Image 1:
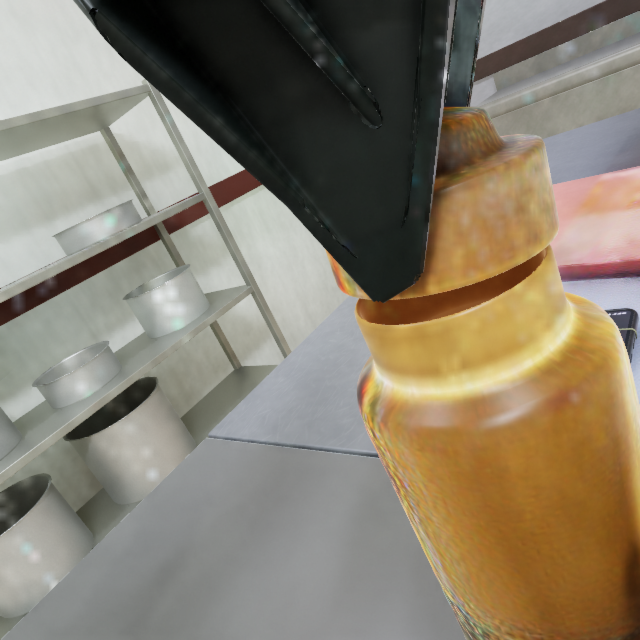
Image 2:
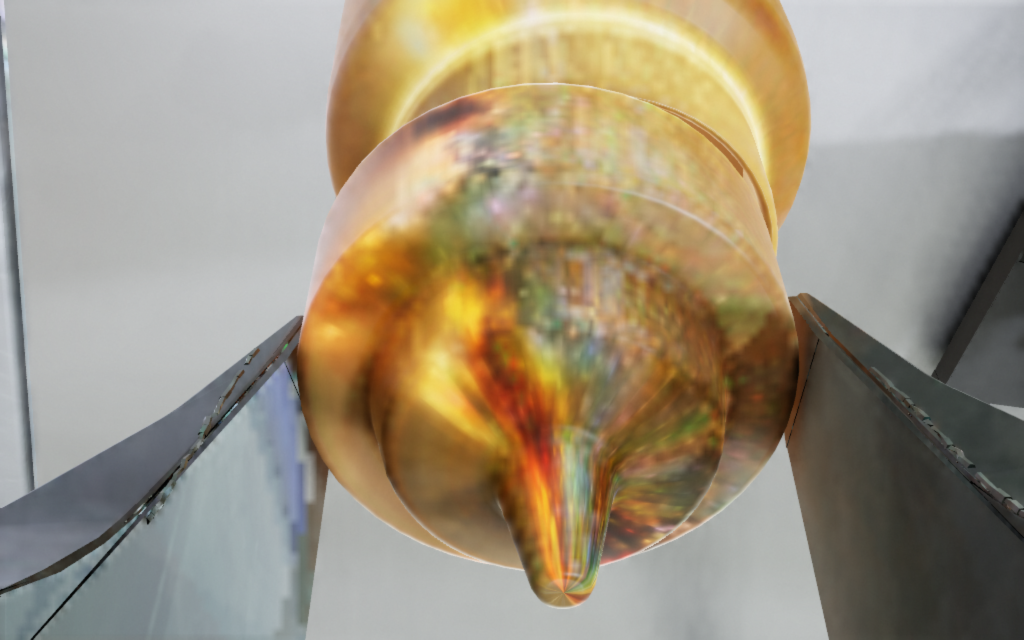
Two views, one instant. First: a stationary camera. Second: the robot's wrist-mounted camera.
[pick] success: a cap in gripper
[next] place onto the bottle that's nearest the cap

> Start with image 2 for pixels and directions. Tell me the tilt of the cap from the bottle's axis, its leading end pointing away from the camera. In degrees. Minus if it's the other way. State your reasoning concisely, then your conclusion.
If it were straight, the cap would be seen about 38° from end-on
It's seen about 34° from end-on
Its tail end leans 38 - 34 = 4° nearer to the camera, so its leading end points further from the camera
=> +4
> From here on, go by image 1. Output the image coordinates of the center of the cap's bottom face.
(440, 251)
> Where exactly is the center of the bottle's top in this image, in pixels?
(444, 274)
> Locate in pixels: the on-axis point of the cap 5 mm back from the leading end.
(435, 233)
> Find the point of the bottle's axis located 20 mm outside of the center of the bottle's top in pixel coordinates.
(419, 202)
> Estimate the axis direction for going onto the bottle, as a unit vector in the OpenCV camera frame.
[0.40, 0.85, 0.34]
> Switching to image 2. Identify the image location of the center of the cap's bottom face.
(543, 291)
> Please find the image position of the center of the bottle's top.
(580, 264)
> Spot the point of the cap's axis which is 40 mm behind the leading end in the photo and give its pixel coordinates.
(552, 514)
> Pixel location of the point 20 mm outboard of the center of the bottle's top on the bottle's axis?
(591, 367)
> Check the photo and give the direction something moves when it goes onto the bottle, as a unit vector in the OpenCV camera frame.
[-0.02, -0.64, 0.77]
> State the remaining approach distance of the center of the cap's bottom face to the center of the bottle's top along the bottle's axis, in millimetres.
4.8 mm
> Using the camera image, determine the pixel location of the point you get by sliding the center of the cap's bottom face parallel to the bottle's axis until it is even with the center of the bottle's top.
(541, 268)
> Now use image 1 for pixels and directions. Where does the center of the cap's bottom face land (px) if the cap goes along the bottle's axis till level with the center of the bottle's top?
(445, 267)
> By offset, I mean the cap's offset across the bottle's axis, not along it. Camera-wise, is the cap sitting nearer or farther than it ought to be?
farther
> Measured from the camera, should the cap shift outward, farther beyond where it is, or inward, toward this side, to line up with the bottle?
Inward
